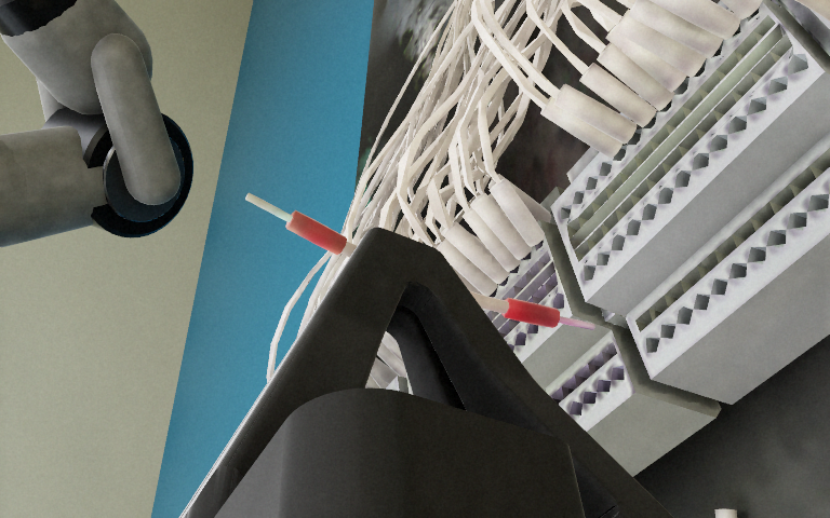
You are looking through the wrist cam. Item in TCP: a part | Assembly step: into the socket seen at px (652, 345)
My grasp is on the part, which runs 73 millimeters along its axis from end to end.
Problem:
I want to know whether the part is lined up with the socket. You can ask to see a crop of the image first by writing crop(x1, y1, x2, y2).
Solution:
crop(450, 170, 770, 490)
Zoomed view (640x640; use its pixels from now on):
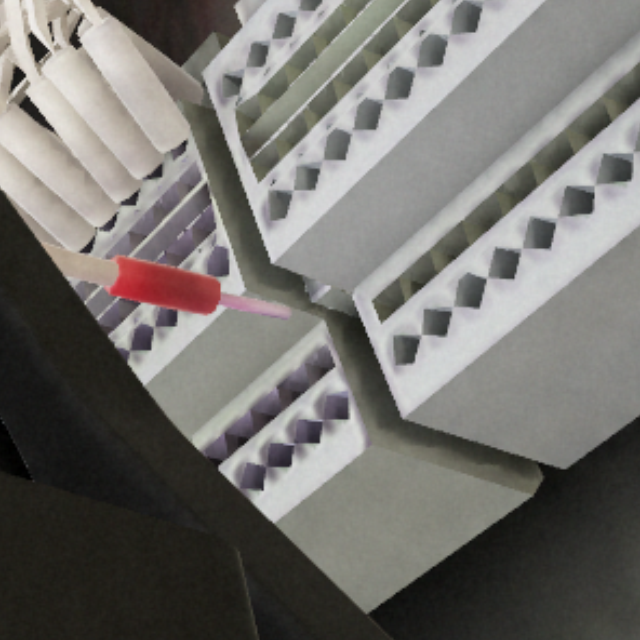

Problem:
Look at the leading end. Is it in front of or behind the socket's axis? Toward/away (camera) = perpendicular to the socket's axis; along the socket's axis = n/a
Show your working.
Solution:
Leading end at x=288, y=314, socket at x=405, y=350
Gap along the axis ≈ 22.4 mm
Pushed straight in, it lands at x=446, y=368
Its miss has a component of 45.2 px toward the viewer
Scale that way ≈ 6.82 px/mm
Offset = 45.2 / 6.82 = 6.6 mm
=> in front
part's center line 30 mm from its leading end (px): x=31, y=219
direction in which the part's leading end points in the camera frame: [0.88, 0.33, 0.35]
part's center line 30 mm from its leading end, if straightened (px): x=42, y=230
